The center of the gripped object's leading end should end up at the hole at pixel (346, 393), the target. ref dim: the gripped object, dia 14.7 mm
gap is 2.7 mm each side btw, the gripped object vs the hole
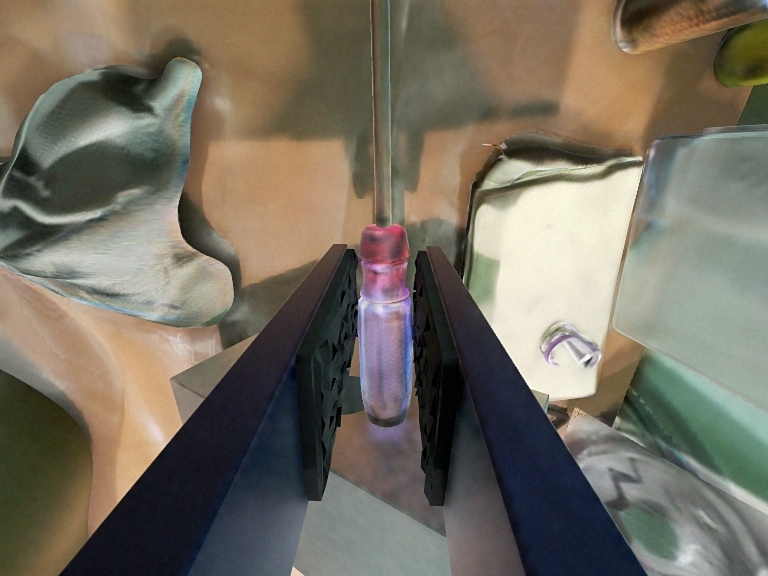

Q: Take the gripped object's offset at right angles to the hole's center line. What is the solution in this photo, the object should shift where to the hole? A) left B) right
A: A
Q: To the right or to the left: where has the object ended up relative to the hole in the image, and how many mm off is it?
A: To the right, 12.3 mm
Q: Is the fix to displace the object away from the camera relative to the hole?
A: Yes
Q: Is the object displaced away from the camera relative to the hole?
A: No
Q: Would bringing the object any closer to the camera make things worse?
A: Yes
